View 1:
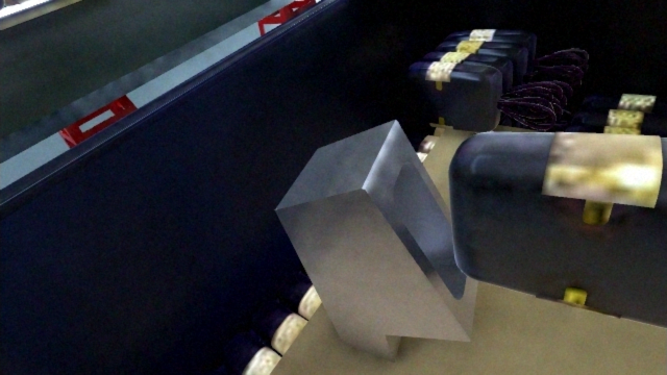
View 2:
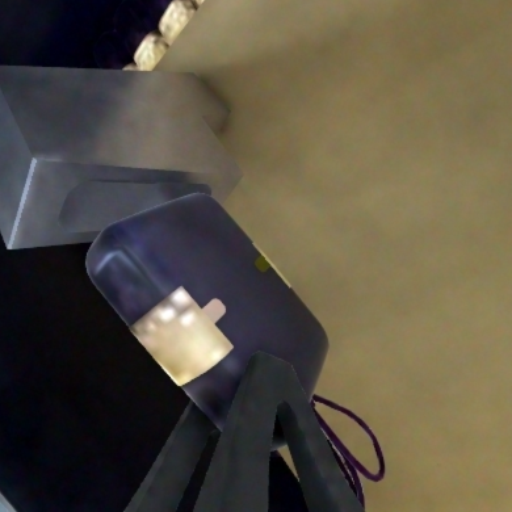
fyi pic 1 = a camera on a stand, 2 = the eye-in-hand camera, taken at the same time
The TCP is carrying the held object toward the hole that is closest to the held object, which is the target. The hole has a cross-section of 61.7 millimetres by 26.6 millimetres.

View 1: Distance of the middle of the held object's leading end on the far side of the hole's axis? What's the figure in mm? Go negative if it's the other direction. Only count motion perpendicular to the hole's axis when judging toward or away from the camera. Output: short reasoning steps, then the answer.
View 1: leading end at (454, 208), hole at (435, 233)
View 2: leading end at (147, 215), hole at (145, 206)
Let g be the gap along the axis, d the offset away from view 1's camera, and s the offset downward in view 1
s ≈ -8.4 mm
In view 1 it looks 8.4 mm out along the axis: 0.91 g + 0.42 d + 0.01 s = 8.4
In view 2 it looks -1.1 mm across the axis (right is positive): 1.0 d + 0.09 s = -1.1
Solving: g = 9.5 mm, d = -0.3 mm
Answer: -0.3

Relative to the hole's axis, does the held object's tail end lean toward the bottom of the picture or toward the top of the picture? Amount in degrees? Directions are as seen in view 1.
18° down

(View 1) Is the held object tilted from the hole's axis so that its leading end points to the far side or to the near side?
Near side

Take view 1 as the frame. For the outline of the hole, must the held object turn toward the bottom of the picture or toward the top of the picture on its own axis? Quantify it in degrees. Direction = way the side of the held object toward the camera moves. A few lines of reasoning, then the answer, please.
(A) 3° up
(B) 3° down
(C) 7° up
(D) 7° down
Across its leading end, its midline runs from (450, 154) to (457, 251)
Matched to the hole, that would run from (449, 156) to (458, 249)
So it's rolled about 3° toward the top of the picture
Answer: B

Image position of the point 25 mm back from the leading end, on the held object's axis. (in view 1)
(529, 219)

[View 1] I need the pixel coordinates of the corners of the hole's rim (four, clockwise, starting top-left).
(407, 153), (469, 257), (461, 308), (388, 200)

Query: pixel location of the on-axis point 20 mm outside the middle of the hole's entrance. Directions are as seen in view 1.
(487, 226)

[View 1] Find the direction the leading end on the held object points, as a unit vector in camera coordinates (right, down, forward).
[-0.84, -0.12, 0.54]

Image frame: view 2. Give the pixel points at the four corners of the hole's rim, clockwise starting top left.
(73, 177), (218, 184), (191, 224), (52, 234)

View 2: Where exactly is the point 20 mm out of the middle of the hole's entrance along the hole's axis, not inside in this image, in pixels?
(168, 245)

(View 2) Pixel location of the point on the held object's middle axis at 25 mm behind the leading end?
(191, 268)

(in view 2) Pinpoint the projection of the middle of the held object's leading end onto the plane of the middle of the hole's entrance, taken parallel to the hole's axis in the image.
(135, 196)

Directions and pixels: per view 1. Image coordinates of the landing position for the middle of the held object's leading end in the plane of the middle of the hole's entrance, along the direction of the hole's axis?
(431, 212)
